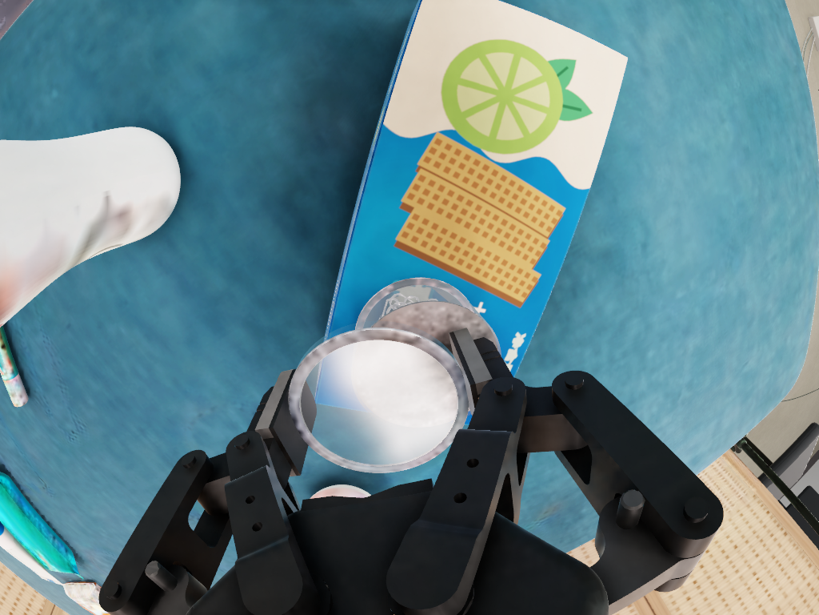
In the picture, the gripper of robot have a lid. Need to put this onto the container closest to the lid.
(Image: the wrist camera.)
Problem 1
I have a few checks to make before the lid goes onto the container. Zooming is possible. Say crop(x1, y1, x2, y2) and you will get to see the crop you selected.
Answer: crop(180, 155, 640, 615)
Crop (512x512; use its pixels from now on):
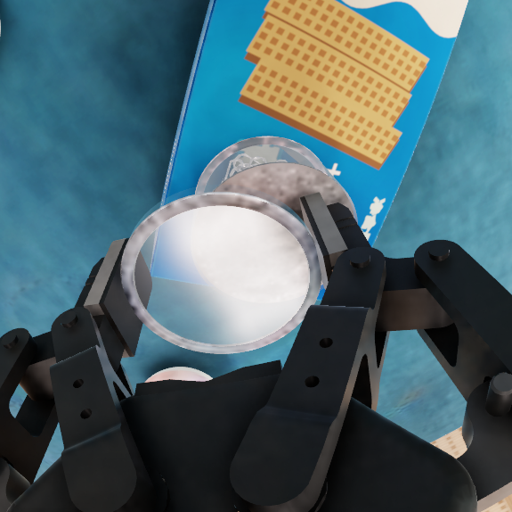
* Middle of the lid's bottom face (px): (221,273)
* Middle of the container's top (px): (275,240)
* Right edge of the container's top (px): (357,221)
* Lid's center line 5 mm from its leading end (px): (221,282)
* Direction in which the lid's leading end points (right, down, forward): [-0.07, -0.38, 0.92]
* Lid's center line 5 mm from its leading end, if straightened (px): (222,282)

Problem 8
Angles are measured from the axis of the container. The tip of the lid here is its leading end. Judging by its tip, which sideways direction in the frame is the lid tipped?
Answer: Right

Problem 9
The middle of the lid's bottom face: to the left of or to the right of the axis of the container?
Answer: Left

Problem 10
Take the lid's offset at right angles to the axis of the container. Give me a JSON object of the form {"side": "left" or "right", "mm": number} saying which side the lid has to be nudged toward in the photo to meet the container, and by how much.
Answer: {"side": "right", "mm": 20}
